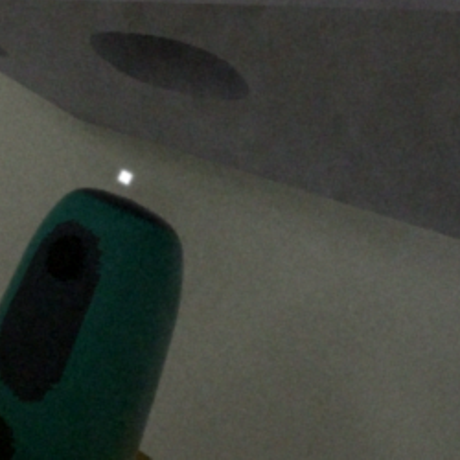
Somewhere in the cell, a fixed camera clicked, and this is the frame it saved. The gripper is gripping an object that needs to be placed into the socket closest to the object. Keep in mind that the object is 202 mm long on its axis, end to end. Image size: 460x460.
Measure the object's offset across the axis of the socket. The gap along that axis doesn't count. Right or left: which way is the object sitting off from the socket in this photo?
right
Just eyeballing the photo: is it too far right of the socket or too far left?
It's too far right.
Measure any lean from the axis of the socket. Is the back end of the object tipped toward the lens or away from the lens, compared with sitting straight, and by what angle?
Toward the lens, 1.9°
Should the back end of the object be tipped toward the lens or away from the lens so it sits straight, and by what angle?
Away from the lens, 1.9°
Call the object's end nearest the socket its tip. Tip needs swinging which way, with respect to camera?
Toward the camera.
